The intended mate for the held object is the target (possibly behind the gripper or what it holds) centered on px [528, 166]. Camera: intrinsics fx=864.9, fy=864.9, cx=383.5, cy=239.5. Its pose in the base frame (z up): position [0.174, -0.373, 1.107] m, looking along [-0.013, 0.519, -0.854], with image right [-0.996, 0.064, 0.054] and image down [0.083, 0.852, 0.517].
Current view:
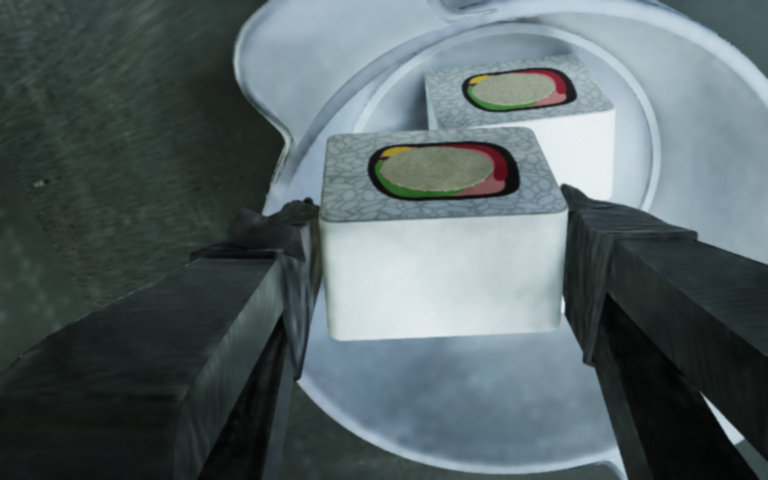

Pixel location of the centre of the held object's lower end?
(426, 193)
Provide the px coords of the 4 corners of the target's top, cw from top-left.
(441, 131), (613, 109), (610, 200), (448, 220)
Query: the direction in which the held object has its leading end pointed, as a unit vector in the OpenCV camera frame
[-0.02, -0.46, 0.89]
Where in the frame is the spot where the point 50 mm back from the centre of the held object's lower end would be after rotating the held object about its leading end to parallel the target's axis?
(455, 338)
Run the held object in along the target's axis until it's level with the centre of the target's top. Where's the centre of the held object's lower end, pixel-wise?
(424, 185)
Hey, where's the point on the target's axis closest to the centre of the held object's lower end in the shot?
(531, 174)
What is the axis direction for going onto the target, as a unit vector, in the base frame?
[0.00, 0.00, -1.00]
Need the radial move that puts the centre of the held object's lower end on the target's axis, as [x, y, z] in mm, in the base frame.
[-22.3, -2.5, 0.0]
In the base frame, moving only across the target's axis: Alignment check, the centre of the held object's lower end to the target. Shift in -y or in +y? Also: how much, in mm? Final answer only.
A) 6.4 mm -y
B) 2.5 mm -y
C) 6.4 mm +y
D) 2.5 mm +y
B
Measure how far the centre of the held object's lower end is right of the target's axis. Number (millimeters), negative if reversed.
-22.2
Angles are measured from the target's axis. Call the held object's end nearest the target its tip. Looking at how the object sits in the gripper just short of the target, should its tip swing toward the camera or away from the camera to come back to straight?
Its tip should swing 4° toward the camera.
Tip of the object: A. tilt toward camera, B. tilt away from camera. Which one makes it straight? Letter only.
A
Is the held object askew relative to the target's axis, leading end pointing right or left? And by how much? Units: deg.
right, 1°
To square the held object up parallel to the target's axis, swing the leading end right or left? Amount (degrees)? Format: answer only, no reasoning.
left, 1°
